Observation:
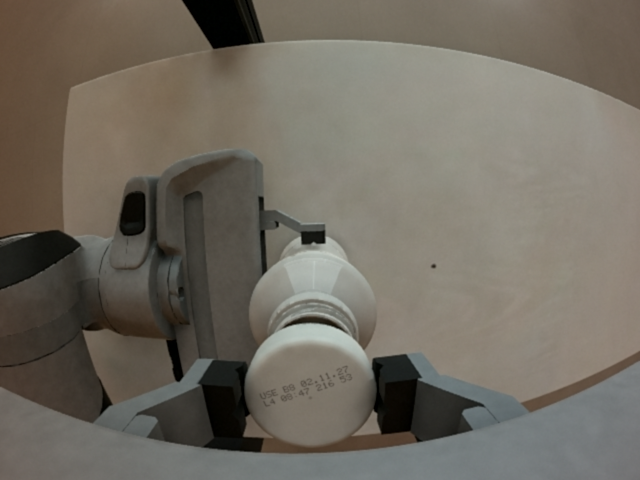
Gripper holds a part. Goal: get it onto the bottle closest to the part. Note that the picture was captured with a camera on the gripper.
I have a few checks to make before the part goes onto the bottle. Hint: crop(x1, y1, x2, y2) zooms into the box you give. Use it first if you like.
crop(210, 290, 400, 480)
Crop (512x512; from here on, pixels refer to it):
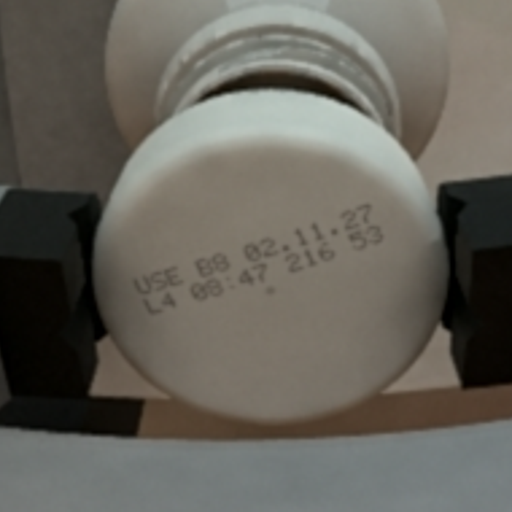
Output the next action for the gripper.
Tilt the part's tail end 5.8 degrees away from the camera, pivoting on its leading end. Shift the part 2 mm away from the camera. Then guide it straight on.
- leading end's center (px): (271, 241)
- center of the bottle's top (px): (276, 168)
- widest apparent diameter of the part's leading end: 324 px
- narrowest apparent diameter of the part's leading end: 281 px
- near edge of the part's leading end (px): (273, 88)
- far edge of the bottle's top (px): (275, 263)
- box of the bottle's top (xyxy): [163, 62, 391, 262]
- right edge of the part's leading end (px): (432, 240)
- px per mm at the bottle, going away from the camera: 6.0
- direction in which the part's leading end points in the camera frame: [-0.02, 0.00, 1.00]
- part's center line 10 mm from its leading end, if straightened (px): (270, 289)
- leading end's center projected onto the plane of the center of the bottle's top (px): (272, 157)
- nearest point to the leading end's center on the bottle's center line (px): (275, 254)
